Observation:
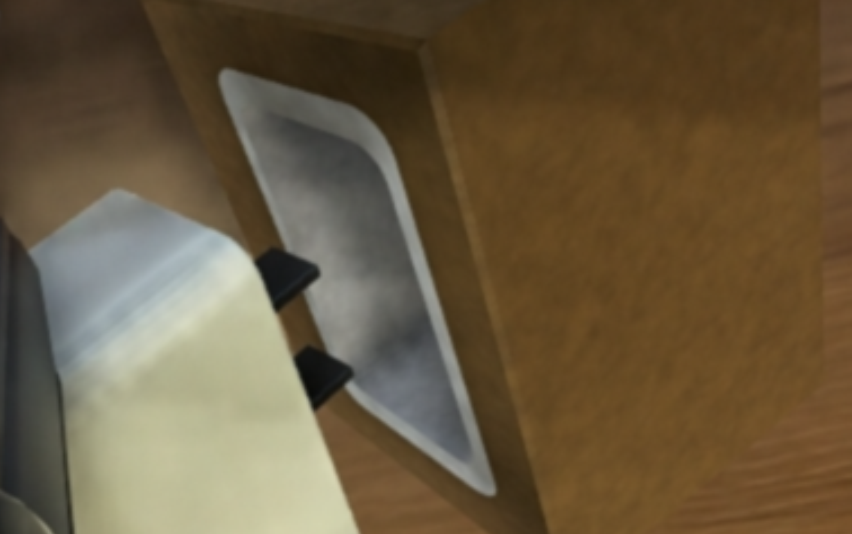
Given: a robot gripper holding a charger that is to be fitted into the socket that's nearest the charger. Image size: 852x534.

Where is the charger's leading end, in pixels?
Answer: (315, 311)

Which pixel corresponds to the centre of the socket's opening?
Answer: (358, 289)

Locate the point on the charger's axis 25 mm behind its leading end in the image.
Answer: (108, 486)

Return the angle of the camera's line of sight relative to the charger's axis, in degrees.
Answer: 65°

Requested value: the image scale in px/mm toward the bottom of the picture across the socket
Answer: 10.6

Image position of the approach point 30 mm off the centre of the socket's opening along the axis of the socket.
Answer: (103, 475)

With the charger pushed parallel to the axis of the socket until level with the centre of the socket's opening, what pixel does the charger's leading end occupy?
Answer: (360, 278)

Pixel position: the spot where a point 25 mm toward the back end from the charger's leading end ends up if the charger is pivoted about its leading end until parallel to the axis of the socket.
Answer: (94, 471)

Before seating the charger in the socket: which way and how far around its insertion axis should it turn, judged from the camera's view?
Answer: counterclockwise 2°

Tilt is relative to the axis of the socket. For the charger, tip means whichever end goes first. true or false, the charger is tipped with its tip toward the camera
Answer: false

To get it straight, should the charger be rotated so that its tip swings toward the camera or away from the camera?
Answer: Toward the camera

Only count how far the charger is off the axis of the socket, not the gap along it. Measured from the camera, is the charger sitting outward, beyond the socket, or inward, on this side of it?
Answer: Inward

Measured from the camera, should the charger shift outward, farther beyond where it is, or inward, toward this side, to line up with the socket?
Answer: Outward

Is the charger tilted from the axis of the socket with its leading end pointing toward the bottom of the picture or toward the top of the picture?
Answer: Up

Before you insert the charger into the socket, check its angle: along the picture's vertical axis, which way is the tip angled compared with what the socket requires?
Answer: Up
